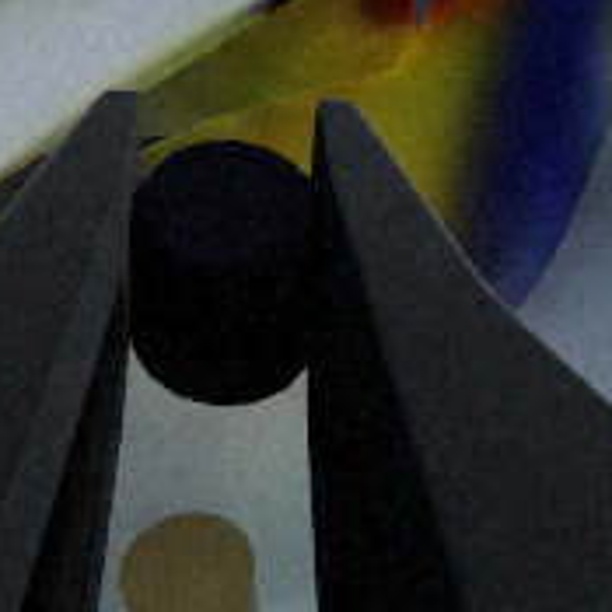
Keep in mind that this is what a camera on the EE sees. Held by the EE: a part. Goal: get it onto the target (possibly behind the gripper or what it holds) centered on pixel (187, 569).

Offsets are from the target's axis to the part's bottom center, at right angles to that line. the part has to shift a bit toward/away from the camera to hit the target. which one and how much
toward, 2.3 mm
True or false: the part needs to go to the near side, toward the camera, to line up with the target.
True
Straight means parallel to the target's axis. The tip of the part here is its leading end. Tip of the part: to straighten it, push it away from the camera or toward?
Toward
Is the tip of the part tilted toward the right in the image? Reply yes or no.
no
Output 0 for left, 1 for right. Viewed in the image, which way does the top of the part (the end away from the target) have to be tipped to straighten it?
0
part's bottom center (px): (222, 330)
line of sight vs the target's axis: 42°
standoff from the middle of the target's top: 21.1 mm
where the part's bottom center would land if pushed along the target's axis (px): (255, 530)
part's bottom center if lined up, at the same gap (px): (148, 366)
